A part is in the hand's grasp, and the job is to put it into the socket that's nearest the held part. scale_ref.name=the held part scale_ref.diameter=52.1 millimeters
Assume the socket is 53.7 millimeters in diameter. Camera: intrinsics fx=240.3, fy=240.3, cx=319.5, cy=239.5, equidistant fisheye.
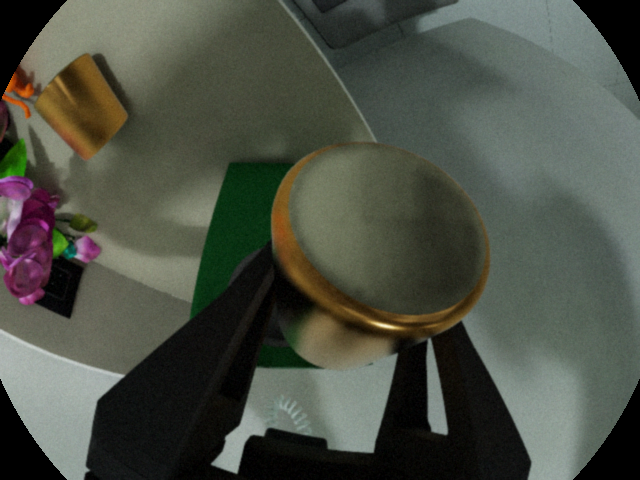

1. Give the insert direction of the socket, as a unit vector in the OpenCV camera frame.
[-0.11, 0.55, 0.83]

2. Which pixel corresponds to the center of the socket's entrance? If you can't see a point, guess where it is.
(281, 291)

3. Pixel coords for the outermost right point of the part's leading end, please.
(399, 316)

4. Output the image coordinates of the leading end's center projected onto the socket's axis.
(279, 266)

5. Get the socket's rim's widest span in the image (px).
96

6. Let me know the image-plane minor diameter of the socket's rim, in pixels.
89

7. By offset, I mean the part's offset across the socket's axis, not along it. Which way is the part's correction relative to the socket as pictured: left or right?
Left

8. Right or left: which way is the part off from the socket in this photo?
It's off to the right.

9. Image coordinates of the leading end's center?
(340, 307)

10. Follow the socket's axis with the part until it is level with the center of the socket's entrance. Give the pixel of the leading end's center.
(329, 324)

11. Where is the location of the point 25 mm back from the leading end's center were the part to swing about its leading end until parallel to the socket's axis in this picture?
(355, 284)

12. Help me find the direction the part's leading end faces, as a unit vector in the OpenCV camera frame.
[-0.10, 0.54, 0.84]

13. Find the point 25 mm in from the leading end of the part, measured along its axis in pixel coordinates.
(354, 284)

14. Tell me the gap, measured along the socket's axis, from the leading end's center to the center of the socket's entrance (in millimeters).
31.1

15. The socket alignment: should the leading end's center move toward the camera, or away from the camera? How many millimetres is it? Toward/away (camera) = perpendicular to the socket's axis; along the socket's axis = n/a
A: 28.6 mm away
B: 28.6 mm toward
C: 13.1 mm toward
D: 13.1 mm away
D

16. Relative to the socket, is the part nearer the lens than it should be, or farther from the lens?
Nearer

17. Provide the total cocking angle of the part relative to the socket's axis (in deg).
1

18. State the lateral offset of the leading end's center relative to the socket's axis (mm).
31.5
